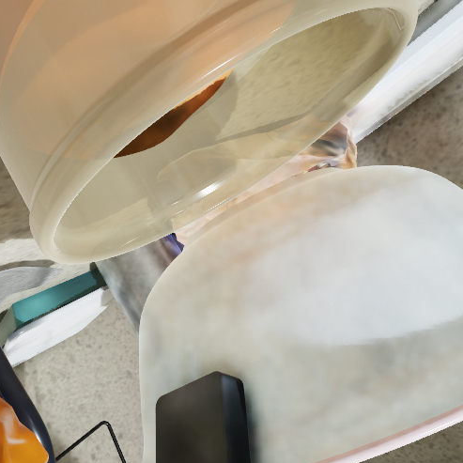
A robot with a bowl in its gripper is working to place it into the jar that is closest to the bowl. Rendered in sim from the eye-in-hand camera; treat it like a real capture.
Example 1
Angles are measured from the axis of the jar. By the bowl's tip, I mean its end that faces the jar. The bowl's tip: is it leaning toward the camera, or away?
away
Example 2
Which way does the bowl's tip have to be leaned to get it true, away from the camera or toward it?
Toward
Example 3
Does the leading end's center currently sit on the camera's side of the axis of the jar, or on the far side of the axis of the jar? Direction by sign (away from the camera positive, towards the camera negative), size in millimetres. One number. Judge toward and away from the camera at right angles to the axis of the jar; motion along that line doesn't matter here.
43.1
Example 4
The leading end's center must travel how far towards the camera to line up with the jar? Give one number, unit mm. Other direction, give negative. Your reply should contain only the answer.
43.1
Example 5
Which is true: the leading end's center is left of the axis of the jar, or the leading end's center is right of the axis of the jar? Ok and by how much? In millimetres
1.1 mm right
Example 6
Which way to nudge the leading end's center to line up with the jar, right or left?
Left
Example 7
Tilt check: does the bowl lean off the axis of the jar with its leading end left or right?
Right
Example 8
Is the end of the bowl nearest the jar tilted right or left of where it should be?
right
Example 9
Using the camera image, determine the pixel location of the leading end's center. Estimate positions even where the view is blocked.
x=261, y=215
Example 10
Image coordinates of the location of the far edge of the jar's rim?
x=243, y=191
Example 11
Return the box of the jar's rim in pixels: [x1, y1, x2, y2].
[54, 9, 404, 260]
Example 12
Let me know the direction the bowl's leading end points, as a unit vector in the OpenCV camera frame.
[-0.41, -0.91, 0.11]
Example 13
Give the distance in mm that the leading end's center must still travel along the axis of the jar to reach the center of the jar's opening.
11.3 mm
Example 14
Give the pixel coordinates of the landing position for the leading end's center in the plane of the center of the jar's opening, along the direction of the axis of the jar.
x=244, y=187
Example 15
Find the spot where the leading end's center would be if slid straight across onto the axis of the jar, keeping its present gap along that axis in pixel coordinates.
x=248, y=200
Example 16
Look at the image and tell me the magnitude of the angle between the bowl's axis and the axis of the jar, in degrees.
8
